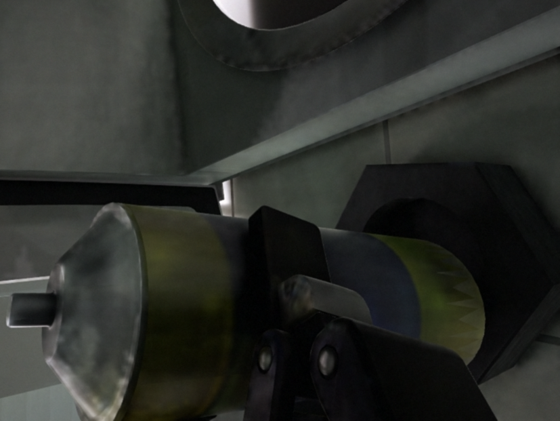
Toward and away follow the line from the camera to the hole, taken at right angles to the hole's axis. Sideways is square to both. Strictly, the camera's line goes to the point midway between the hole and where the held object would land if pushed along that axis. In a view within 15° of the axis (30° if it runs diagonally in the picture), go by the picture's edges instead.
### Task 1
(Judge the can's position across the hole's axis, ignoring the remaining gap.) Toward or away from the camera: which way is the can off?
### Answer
Toward the camera

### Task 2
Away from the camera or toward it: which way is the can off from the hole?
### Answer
toward

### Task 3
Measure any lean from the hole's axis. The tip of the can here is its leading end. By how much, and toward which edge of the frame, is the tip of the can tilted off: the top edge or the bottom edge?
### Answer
7° toward the bottom edge

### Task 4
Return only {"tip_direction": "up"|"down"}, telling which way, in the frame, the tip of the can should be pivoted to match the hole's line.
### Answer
{"tip_direction": "up"}

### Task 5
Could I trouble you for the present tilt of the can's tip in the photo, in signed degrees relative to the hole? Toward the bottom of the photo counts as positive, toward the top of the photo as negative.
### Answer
+7°

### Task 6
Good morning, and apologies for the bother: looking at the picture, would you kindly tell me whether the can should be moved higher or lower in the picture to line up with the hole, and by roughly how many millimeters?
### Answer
Higher, by 18 mm
